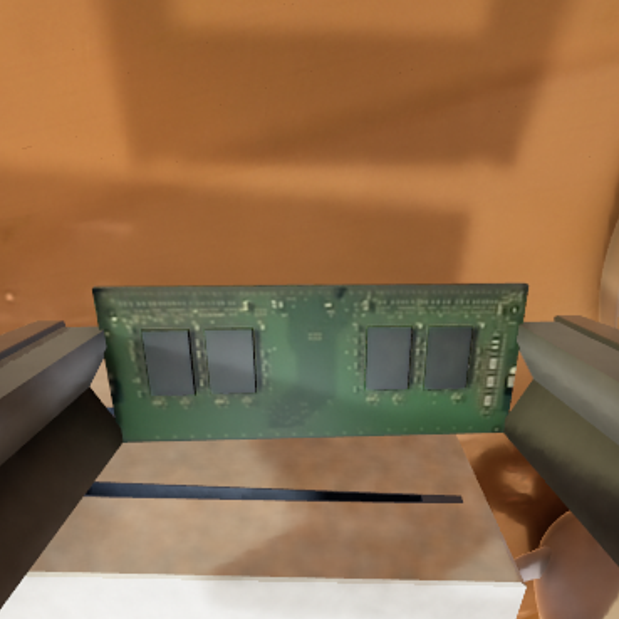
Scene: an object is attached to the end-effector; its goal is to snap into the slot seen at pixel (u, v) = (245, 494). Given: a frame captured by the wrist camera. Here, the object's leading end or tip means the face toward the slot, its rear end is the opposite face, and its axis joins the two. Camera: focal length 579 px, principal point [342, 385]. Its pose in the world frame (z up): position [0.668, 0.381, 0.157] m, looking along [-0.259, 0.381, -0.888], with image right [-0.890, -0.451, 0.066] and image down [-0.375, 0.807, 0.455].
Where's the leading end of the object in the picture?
[317, 436]
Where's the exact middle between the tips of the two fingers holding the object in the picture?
[315, 368]
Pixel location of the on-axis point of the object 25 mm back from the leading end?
[316, 306]
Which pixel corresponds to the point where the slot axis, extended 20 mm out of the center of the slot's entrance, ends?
[248, 408]
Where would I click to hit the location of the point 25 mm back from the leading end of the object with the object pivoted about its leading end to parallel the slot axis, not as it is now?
[329, 307]
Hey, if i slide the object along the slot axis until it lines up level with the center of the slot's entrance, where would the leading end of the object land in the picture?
[310, 511]
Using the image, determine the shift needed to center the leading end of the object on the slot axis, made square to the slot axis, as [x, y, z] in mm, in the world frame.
[12.0, 4.6, -4.5]
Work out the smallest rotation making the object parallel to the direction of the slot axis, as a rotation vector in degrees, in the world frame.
[-1, 0, -5]
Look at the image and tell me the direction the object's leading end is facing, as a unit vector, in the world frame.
[-0.44, 0.90, 0.02]
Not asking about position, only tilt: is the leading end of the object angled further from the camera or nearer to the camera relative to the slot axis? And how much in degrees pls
nearer, 1°
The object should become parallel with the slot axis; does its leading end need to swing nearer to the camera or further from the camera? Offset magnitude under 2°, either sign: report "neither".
neither
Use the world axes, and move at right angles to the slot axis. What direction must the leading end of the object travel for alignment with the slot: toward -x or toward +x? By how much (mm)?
+x, 12 mm
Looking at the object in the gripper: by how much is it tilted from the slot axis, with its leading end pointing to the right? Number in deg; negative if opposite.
5
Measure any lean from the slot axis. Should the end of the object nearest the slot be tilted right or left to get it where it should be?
left
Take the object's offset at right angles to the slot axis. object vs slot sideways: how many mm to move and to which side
13 mm, left
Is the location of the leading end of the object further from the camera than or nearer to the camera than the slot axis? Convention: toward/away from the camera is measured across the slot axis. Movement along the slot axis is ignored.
nearer
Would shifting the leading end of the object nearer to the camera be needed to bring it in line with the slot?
no
